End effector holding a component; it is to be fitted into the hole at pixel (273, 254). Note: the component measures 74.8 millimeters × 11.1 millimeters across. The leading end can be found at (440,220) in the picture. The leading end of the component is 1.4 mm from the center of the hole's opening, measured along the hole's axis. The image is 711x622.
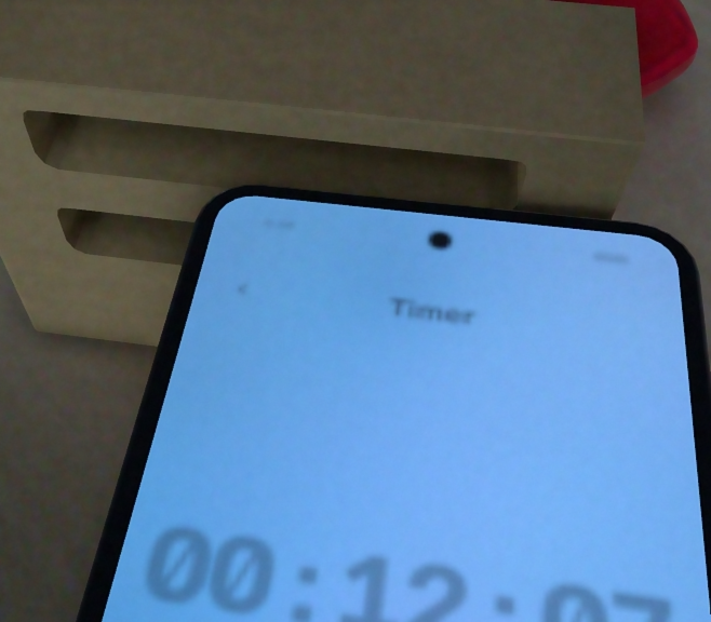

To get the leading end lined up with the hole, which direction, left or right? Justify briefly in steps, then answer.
Leading end at (440,220), hole at (273,254)
Gap along the axis ≈ 1.4 mm
Pushed straight in, it lands at (441,213)
Its miss has a component of 159.1 px right
Scale that way ≈ 6.0 px/mm
Offset = 159.1 / 6.0 = 26.5 mm
Final answer: left

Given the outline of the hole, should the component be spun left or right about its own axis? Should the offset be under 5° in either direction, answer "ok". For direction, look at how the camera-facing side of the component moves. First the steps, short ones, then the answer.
Across its leading end, its midline runs from (233,198) to (659,242)
Matched to the hole, that would run from (233,195) to (657,246)
So it's rolled about 1° left
Final answer: ok

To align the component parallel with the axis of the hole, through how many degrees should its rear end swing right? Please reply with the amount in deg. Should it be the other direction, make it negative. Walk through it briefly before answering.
Leading end at (440,220)
50 mm back along its center line: (411,518)
If it were straight, that would be at (415,523)
The difference has a component of 5.5 px left
At about 7.94 px/mm, that's 5.5 / 7.94 = 0.7 mm
Its rear end leans asin(0.7 / 50) = 1° that way, so its leading end points right
Final answer: 1

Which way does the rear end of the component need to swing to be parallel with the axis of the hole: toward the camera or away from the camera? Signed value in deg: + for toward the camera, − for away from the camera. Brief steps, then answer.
If it were straight, the component would be seen about 50° from end-on
It's seen about 49° from end-on
Its rear end leans 50 - 49 = 1° toward the camera, so its leading end points away from the camera
Final answer: -1

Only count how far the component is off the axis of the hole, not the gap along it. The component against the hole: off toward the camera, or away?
toward the camera

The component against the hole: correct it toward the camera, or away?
away

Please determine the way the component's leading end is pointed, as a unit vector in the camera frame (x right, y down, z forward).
[0.16, -0.81, 0.56]
